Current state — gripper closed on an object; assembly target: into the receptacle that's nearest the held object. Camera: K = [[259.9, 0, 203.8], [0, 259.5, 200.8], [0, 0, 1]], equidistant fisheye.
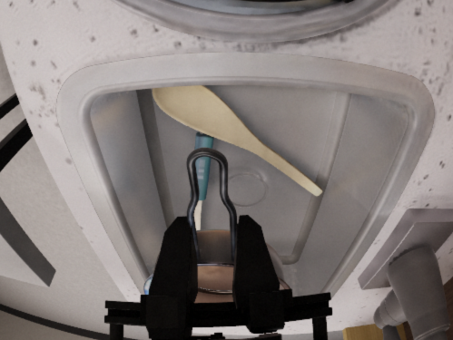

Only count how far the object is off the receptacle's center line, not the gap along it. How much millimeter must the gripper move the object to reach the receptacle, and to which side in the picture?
18.0 mm to the right

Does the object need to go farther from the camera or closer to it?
Closer to the camera, by 7.4 mm.

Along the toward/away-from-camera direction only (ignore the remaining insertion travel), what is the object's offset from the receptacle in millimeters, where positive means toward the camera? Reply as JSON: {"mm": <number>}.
{"mm": -7.4}
